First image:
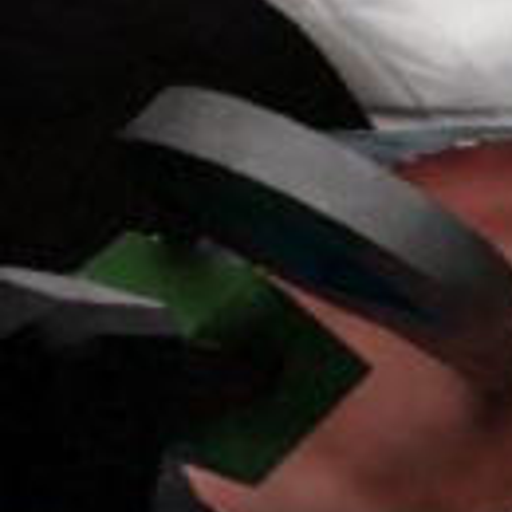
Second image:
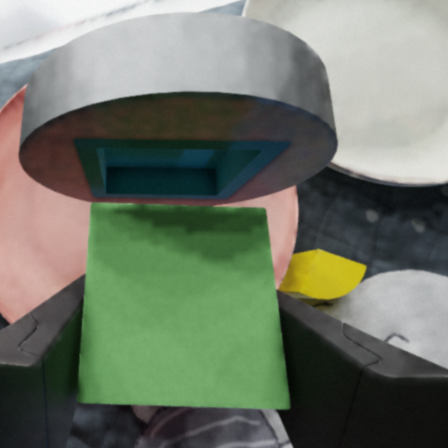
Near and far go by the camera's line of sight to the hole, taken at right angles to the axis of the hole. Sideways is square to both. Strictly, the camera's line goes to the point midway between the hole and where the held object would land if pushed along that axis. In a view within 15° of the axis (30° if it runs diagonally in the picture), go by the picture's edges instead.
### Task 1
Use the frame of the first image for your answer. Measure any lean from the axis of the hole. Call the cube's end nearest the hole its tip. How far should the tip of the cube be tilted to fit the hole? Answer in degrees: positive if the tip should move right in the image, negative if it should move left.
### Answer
-5°
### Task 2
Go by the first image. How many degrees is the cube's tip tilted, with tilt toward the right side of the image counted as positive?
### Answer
5°
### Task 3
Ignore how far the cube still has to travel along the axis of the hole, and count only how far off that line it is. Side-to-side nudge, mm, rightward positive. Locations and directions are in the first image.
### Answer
4.0 mm
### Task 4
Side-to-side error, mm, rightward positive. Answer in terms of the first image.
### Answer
-4.0 mm
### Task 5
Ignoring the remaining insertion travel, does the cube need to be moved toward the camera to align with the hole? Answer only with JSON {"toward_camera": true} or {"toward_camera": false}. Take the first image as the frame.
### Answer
{"toward_camera": false}
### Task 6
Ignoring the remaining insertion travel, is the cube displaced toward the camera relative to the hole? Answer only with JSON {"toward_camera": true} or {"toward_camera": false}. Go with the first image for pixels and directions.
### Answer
{"toward_camera": true}
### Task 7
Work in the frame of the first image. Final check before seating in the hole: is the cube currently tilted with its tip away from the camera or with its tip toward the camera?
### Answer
It is tilted with its tip 3° away from the camera.
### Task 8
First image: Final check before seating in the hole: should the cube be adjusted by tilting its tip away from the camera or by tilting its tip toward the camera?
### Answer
It should be adjusted by tilting its tip 3° toward the camera.
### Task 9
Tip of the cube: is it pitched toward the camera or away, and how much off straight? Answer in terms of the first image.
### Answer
Away, 3°
